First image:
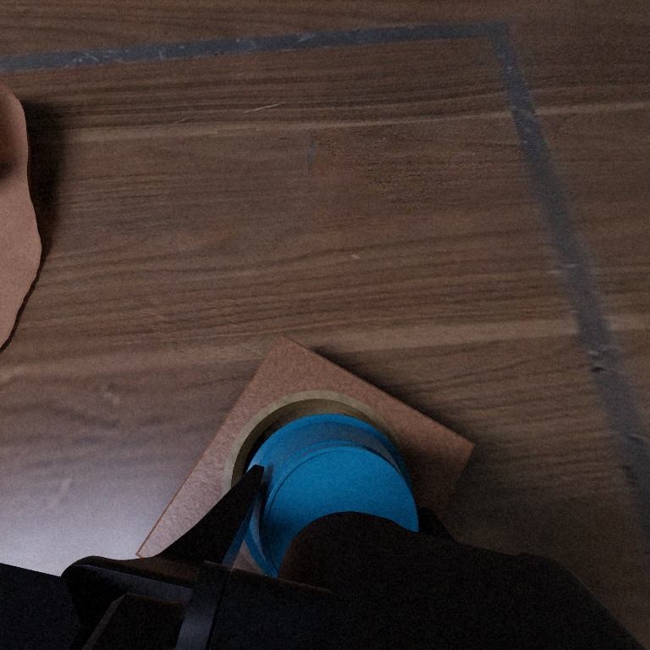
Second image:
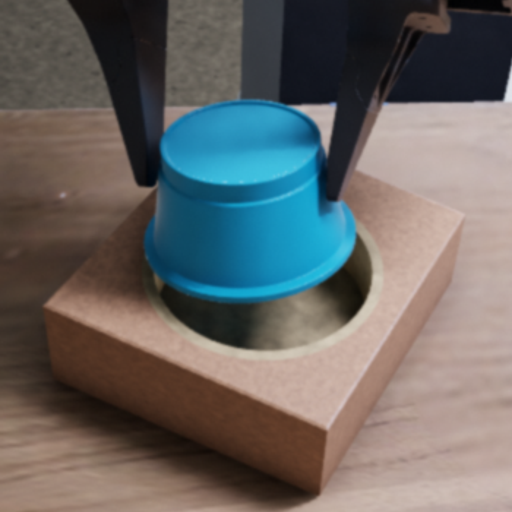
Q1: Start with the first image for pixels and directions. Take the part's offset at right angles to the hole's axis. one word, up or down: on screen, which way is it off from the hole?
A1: down

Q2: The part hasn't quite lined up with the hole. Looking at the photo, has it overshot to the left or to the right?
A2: It has overshot to the right.

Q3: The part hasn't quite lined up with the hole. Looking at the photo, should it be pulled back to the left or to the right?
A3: It should be pulled back to the left.

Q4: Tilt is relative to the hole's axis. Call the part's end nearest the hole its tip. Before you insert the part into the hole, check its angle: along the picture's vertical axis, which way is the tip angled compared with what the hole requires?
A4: Up

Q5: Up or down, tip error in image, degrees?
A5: Up 10°

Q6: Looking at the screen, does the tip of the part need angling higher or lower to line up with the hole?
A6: Lower

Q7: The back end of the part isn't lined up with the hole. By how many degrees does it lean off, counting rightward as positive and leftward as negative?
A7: +6°
